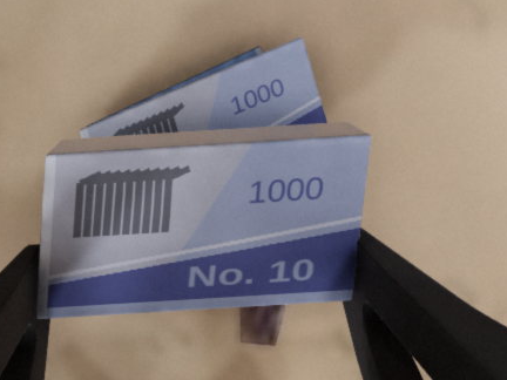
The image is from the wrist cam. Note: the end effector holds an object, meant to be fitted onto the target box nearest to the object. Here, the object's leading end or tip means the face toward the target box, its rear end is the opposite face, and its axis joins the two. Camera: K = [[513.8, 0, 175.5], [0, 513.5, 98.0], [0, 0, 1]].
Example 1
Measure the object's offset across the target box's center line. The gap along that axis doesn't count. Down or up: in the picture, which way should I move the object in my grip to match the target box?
up
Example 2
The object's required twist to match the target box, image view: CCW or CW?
CCW
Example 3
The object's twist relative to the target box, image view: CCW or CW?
CW
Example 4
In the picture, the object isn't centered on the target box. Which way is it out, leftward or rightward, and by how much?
Leftward, 2.8 mm
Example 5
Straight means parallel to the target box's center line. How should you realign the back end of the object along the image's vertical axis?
Tilt it up
